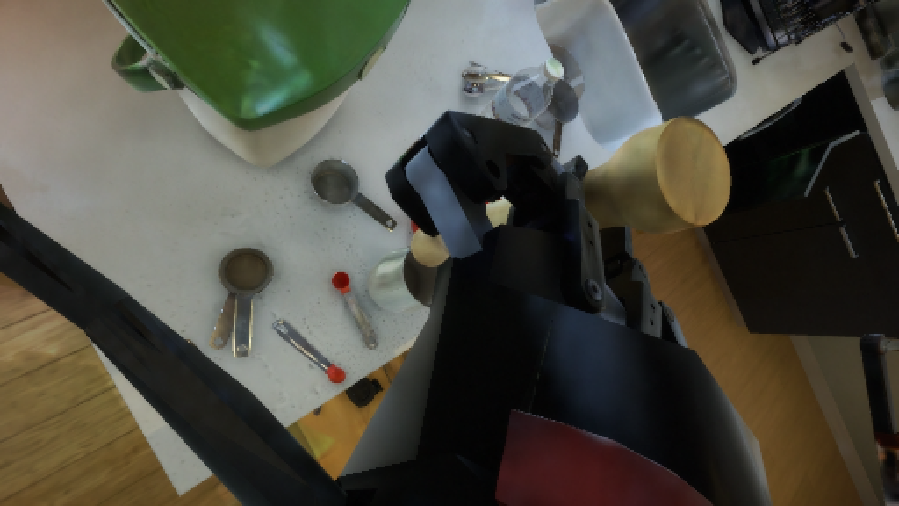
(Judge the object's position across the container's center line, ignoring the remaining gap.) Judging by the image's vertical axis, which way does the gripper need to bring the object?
Down
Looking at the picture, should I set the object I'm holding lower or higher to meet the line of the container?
lower
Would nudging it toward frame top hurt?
Yes
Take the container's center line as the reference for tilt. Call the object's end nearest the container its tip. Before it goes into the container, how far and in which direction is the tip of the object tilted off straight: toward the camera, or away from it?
5° away from the camera
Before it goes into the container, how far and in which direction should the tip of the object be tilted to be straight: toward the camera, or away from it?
5° toward the camera
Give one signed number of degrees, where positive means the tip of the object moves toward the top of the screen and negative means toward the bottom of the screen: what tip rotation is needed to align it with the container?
-3
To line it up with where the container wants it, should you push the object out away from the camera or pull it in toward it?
Push out
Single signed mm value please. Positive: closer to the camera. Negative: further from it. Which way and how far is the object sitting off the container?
3.1
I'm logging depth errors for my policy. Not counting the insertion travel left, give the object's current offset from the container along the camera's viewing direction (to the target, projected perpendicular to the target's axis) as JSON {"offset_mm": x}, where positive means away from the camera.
{"offset_mm": -3.1}
